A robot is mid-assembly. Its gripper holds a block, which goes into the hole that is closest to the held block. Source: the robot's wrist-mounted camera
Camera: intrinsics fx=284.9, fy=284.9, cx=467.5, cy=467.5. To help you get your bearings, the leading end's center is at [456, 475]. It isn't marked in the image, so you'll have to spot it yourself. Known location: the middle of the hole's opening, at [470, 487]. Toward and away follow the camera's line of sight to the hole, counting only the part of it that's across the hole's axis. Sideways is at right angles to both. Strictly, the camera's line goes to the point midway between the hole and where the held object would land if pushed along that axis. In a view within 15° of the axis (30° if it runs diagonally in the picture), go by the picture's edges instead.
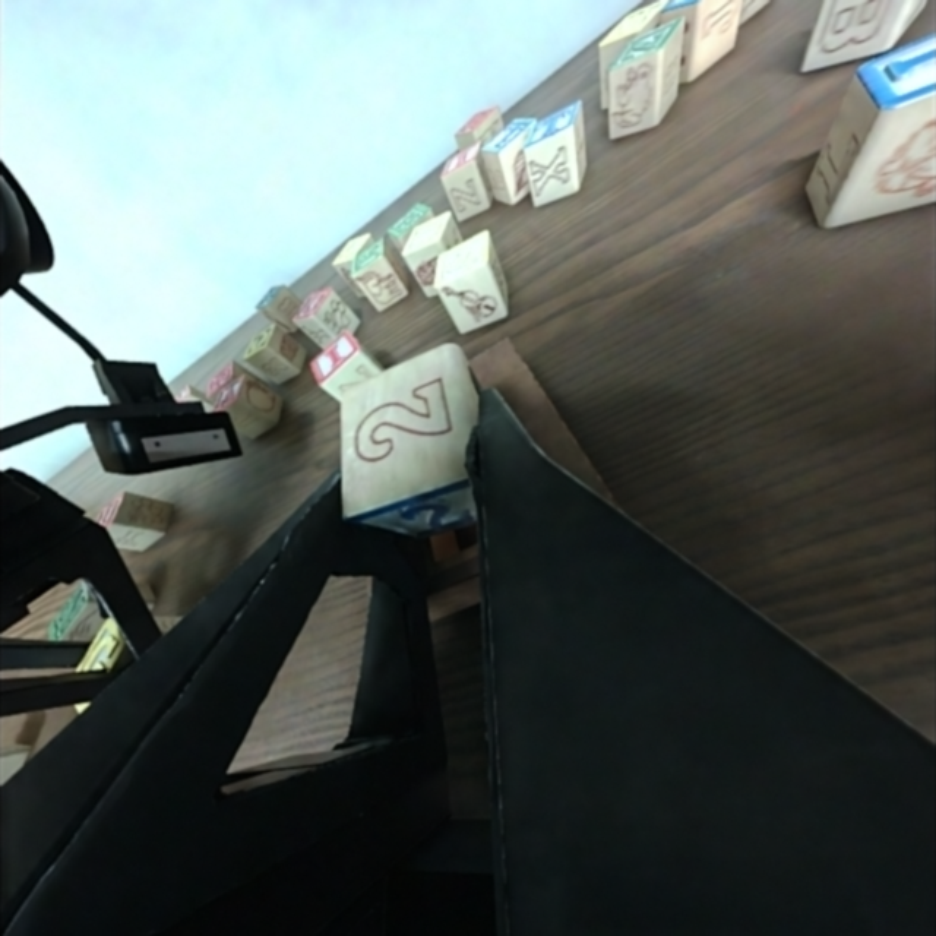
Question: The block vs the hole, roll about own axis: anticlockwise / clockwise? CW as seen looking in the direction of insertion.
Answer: Clockwise
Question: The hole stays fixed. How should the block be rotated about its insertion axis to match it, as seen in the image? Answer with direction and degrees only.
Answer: counterclockwise 8 degrees
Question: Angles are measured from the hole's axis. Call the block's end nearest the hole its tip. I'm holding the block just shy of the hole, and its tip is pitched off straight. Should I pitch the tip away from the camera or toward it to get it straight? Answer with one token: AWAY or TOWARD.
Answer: TOWARD
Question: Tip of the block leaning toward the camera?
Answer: No
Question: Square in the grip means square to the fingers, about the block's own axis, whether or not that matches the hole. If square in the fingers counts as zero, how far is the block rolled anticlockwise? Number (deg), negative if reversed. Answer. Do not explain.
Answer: 0
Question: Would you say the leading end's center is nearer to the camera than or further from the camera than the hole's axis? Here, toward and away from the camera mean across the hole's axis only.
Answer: Further
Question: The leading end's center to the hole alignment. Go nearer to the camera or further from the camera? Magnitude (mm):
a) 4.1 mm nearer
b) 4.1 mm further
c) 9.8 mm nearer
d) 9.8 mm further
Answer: a
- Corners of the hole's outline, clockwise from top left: [415, 468], [500, 420], [545, 512], [435, 562]
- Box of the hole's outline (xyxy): [415, 420, 545, 562]
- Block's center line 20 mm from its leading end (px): [423, 446]
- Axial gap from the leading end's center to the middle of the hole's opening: 3.1 mm
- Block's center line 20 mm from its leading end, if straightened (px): [416, 439]
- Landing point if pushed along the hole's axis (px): [461, 479]
